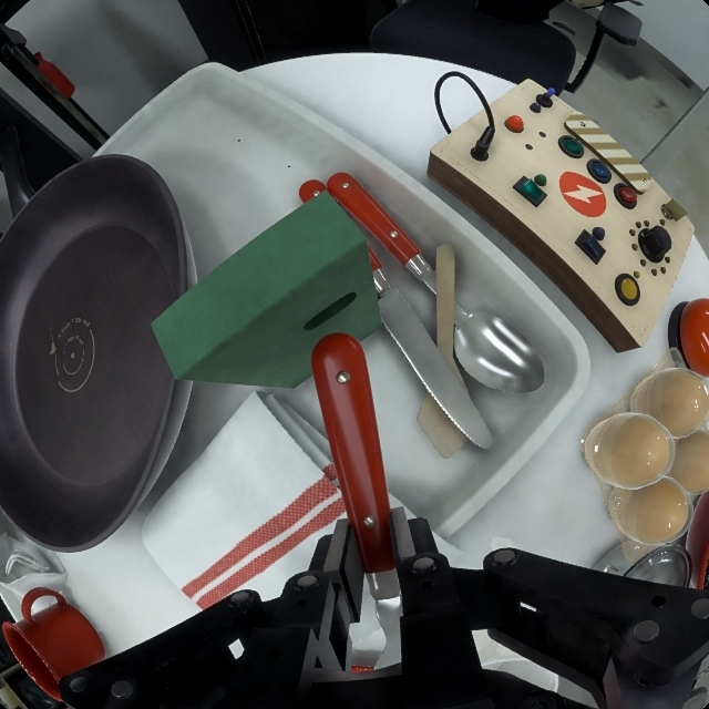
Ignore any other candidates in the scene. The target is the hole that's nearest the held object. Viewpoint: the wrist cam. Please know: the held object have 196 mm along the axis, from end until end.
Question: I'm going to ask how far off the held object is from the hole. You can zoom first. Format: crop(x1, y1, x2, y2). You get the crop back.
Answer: crop(220, 210, 560, 550)
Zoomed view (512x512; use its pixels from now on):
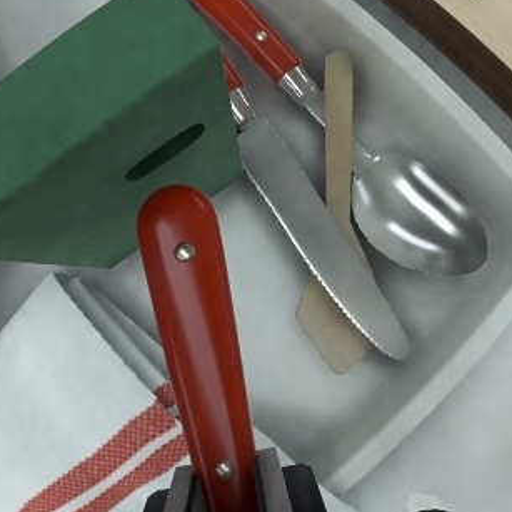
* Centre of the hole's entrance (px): (165, 153)
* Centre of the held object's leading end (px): (170, 186)
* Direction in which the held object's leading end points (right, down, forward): [-0.20, -0.96, 0.19]
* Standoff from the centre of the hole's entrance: 7 mm
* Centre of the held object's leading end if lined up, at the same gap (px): (181, 176)
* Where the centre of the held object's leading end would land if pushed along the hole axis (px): (154, 163)

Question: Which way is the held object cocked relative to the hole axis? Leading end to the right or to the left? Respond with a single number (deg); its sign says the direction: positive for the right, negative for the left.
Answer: 22.6

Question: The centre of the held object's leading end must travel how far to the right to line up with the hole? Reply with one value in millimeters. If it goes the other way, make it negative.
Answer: 4

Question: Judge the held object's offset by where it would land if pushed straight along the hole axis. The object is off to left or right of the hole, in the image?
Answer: Left
